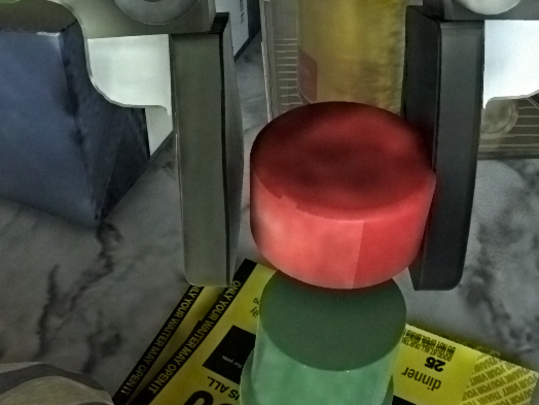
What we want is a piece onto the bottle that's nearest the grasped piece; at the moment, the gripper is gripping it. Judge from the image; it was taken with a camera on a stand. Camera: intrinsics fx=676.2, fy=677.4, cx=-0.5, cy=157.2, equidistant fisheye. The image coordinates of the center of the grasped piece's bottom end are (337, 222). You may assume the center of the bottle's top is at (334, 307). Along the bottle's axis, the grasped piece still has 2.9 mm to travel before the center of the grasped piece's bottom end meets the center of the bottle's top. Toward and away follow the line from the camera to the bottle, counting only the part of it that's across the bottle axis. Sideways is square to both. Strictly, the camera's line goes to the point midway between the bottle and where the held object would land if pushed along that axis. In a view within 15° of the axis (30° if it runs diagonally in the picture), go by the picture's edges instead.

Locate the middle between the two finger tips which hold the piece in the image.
(321, 261)

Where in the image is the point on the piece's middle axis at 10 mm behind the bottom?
(343, 168)

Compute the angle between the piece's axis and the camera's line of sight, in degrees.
47°

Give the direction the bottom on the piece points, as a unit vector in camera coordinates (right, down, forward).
[0.24, 0.78, 0.57]

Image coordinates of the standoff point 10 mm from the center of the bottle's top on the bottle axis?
(342, 255)

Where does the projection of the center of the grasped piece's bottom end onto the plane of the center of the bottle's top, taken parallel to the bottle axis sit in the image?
(335, 236)

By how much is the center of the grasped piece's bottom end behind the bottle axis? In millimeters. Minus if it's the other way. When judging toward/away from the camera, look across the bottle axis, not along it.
13.4
